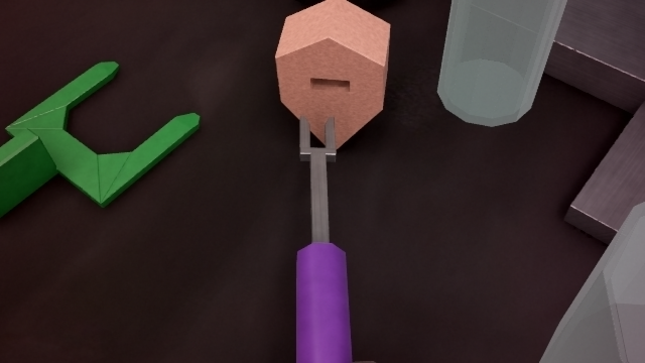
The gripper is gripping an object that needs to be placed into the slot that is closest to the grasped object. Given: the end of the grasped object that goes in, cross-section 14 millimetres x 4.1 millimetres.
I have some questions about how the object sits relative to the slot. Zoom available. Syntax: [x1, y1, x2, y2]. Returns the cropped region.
[220, 20, 410, 210]
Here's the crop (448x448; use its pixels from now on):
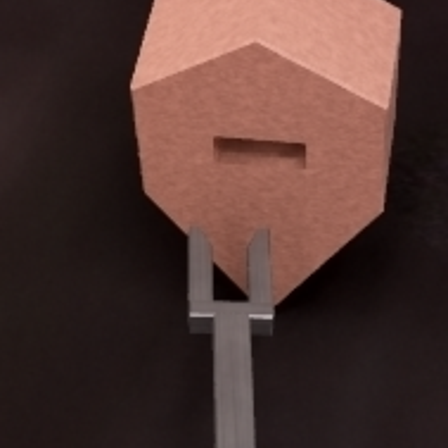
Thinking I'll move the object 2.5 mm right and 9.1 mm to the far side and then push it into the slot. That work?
No. That move goes the wrong way. Swing the object's rear end 9° left and 8° to the far side, pivoting on its leading end. Roll it 6° counterclockwise, as seen from its rear end. Shift the object 2.5 mm right and 9.1 mm to the near side. Then slide it straight in.
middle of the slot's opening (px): [259, 153]
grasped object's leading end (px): [228, 235]
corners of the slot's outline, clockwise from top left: [212, 136], [306, 143], [306, 170], [214, 162]
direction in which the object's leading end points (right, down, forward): [-0.03, -0.73, 0.68]
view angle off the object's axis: 42°
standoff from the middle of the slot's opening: 11.8 mm
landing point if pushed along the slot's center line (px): [238, 186]
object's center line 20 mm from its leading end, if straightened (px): [209, 323]
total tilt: 12°
